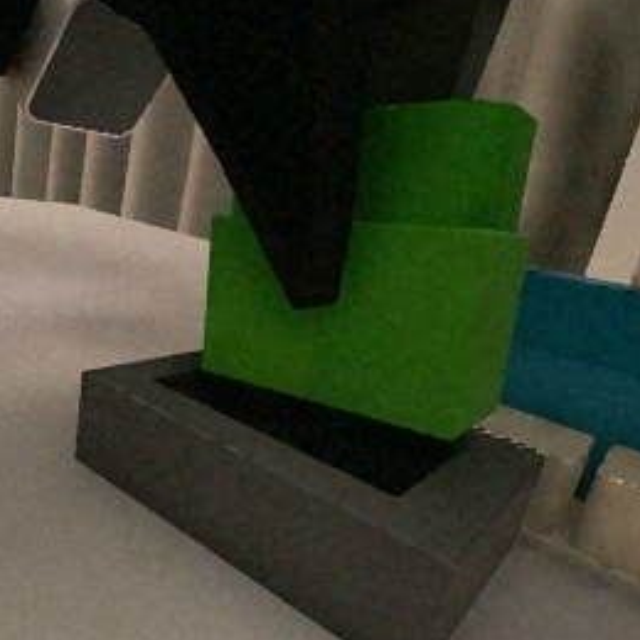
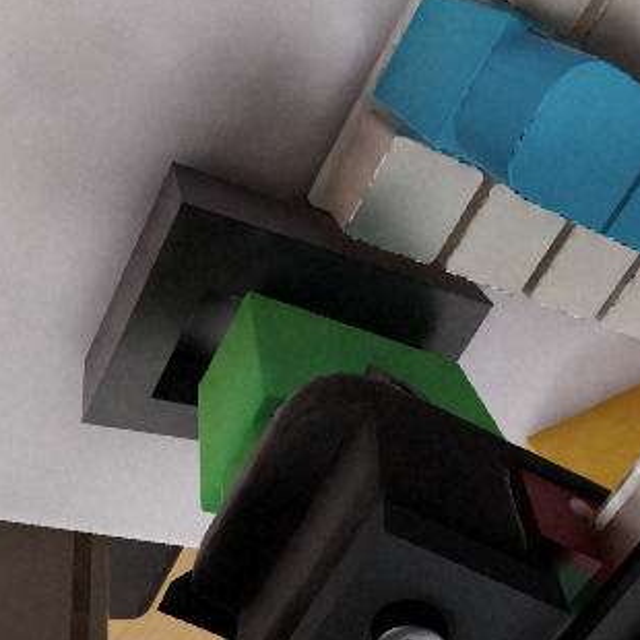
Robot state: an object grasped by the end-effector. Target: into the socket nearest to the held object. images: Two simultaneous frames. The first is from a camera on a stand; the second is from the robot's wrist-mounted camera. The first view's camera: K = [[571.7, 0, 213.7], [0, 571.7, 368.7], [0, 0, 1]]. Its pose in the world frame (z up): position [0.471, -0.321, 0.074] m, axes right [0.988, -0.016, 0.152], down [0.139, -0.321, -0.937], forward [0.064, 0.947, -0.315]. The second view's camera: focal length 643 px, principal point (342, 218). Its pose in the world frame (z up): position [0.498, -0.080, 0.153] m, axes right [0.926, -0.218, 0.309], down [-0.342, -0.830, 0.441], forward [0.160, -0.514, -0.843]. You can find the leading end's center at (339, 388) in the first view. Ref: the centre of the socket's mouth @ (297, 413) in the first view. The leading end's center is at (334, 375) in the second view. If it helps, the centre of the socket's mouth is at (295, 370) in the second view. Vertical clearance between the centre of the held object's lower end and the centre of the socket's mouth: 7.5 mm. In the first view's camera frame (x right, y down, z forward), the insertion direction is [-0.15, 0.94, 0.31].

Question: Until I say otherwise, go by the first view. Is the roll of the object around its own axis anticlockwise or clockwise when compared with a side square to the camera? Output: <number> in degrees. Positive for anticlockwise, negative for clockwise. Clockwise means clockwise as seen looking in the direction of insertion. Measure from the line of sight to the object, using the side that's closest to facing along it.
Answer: -27
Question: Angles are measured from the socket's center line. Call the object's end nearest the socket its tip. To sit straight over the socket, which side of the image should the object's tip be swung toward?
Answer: Left
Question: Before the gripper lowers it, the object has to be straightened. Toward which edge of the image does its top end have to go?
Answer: Right
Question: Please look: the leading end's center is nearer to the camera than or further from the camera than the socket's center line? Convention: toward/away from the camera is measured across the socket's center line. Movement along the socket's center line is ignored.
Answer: Further
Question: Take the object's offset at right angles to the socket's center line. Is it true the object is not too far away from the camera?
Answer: No
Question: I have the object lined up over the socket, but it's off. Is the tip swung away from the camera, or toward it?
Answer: Toward the camera.
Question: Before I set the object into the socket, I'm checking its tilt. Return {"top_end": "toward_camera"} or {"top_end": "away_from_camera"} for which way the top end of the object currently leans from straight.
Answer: {"top_end": "away_from_camera"}
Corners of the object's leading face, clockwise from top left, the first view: (200, 369), (269, 355), (498, 410), (451, 441)
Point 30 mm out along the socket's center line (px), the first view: (324, 288)
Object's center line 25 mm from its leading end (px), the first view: (353, 281)
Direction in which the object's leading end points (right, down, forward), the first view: [-0.07, 0.97, 0.24]
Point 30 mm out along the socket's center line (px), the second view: (328, 456)
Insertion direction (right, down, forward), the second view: [-0.31, -0.44, 0.84]
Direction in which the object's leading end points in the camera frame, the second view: [-0.21, -0.40, 0.89]
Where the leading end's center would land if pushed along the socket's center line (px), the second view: (325, 356)
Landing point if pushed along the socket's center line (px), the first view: (332, 418)
